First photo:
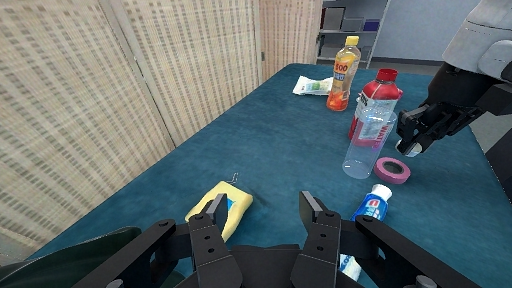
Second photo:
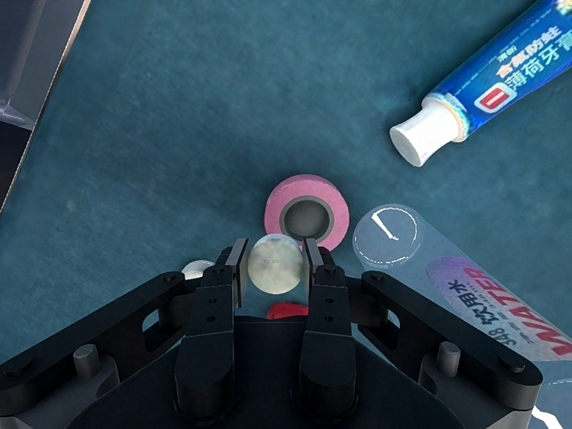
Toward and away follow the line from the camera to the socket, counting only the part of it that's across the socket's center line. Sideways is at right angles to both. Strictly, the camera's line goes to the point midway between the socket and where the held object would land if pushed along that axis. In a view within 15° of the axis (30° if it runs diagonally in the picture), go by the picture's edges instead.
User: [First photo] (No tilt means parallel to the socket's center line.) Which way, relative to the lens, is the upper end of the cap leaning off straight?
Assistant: Toward the lens
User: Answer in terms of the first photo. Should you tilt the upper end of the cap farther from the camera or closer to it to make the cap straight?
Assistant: farther
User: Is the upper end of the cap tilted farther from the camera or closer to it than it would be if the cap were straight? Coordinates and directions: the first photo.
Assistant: closer
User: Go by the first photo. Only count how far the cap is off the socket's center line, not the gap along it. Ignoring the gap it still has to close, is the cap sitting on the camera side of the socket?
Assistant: No
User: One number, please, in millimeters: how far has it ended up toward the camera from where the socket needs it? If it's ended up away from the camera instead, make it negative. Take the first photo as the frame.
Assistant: -22.3 mm
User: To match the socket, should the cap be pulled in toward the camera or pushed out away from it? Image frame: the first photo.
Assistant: Pulled in
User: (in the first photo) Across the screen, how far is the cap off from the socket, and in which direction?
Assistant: 5.3 mm to the right
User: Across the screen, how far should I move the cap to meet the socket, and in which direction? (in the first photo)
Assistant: 5.3 mm to the left
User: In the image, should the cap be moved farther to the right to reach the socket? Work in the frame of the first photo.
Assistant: No
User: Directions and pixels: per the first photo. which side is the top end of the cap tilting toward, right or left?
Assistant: right
